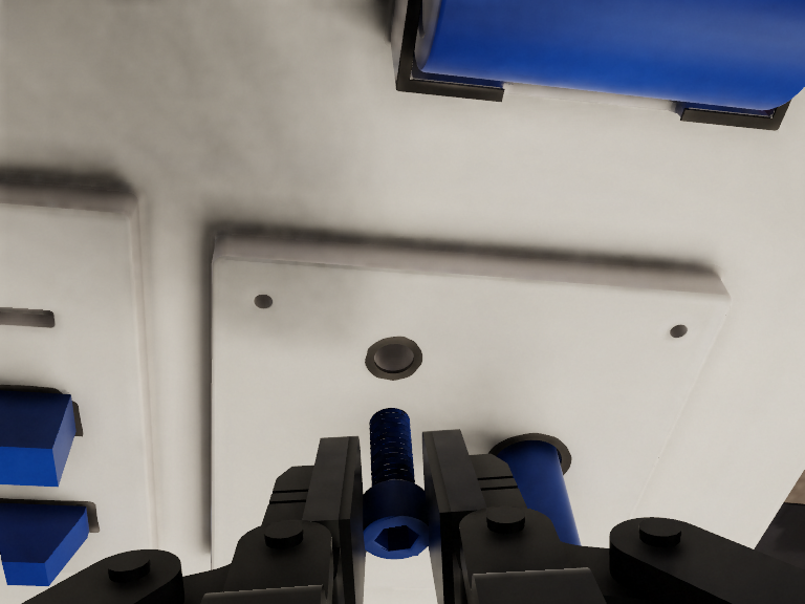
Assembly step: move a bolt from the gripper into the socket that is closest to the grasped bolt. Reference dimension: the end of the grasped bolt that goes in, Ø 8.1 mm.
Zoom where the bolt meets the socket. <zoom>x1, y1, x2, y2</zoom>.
<zoom>210, 240, 520, 550</zoom>
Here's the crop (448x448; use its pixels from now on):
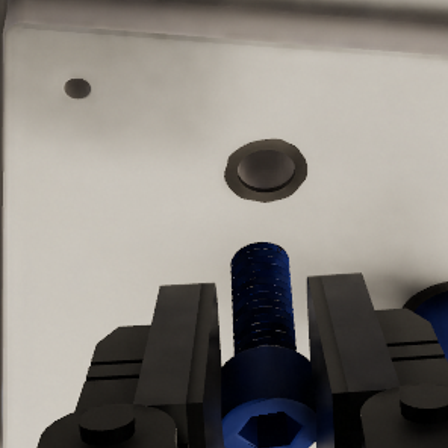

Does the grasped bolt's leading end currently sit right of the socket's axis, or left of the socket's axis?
left

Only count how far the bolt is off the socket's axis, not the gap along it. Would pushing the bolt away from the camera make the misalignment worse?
No

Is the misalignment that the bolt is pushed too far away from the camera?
No
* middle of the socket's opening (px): [266, 171]
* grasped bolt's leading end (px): [259, 260]
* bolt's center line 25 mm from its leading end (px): [268, 407]
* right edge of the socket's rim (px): [295, 169]
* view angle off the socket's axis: 42 deg
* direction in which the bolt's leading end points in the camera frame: [-0.06, -0.62, 0.78]
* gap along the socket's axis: 20 mm
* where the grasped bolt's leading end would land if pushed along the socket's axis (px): [253, 164]
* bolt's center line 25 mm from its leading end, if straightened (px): [269, 408]
